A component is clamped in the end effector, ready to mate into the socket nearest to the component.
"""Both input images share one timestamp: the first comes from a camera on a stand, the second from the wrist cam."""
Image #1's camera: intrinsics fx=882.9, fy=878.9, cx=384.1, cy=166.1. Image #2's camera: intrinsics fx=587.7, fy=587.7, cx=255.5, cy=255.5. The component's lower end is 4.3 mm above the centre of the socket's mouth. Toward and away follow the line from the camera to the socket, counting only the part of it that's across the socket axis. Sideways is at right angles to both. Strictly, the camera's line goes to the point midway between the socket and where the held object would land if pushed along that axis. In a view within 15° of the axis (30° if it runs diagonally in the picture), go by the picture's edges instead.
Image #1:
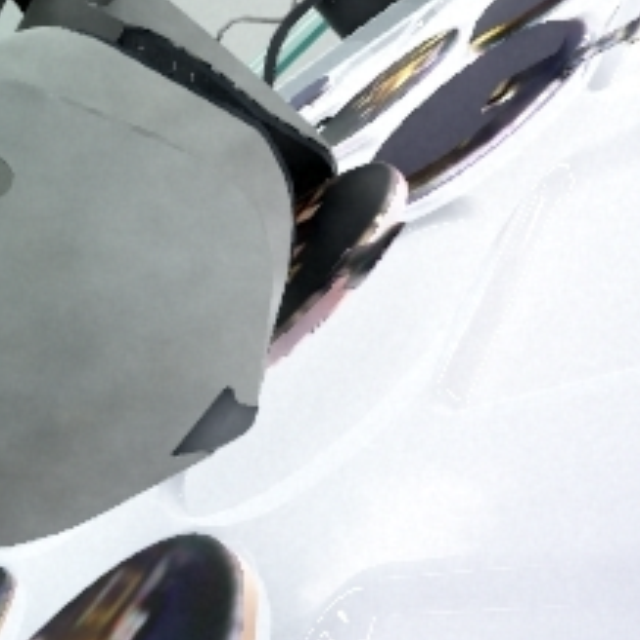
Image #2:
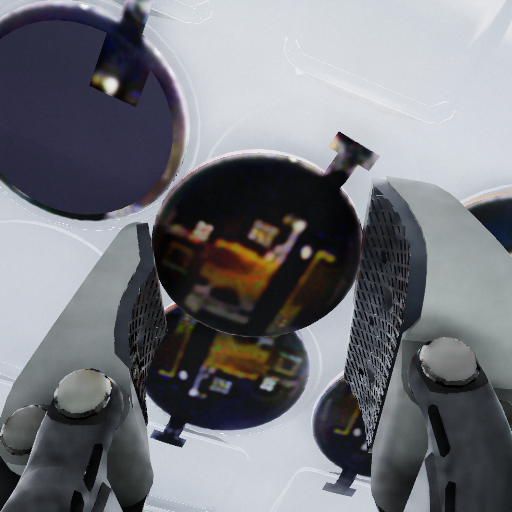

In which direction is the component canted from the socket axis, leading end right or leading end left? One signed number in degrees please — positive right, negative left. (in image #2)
-1
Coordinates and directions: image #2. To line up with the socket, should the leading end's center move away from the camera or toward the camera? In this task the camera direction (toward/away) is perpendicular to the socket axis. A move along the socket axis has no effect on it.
toward
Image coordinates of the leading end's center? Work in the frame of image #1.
(273, 293)
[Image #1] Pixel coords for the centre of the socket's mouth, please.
(324, 335)
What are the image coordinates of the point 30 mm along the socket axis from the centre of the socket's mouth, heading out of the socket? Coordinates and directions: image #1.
(147, 145)
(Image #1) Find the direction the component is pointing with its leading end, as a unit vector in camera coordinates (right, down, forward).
[0.63, 0.74, 0.25]
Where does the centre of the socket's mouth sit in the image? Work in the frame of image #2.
(310, 204)
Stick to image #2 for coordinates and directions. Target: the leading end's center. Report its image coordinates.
(257, 247)
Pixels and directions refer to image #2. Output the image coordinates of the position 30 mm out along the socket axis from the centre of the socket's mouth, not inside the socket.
(319, 281)
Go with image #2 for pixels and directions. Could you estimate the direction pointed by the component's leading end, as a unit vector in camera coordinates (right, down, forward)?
[0.00, -0.51, 0.86]
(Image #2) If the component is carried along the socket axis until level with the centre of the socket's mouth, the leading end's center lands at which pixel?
(257, 237)
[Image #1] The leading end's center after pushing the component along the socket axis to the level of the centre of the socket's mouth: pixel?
(294, 316)
